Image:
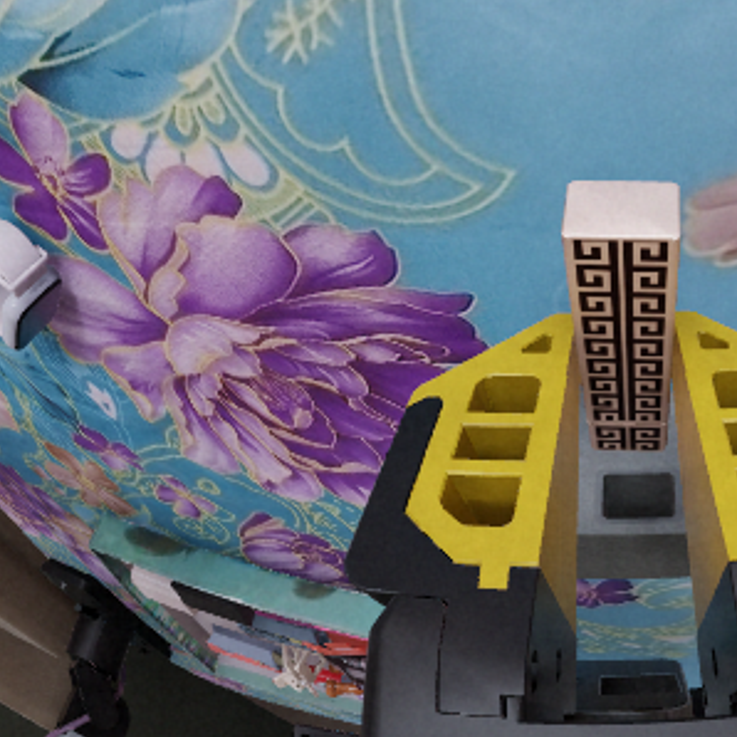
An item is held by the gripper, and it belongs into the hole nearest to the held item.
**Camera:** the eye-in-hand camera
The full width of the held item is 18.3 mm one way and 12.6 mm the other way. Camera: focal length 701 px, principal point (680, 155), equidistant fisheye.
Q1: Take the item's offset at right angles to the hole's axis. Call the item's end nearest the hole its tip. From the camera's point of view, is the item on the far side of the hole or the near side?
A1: The near side
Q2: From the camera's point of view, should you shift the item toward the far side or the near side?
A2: The far side
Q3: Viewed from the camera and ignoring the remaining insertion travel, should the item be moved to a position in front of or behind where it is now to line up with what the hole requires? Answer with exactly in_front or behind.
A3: behind
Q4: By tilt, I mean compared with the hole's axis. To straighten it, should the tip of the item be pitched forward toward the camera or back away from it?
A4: The tip should be pitched forward toward the camera.
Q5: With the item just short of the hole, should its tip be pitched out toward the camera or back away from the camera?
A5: Out toward the camera
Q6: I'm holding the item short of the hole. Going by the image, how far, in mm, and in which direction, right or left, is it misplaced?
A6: 1.8 mm, left
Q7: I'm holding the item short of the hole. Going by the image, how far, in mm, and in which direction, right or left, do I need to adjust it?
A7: 1.8 mm, right
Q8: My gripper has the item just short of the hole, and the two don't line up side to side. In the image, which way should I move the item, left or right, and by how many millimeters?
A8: Right, 1.8 mm
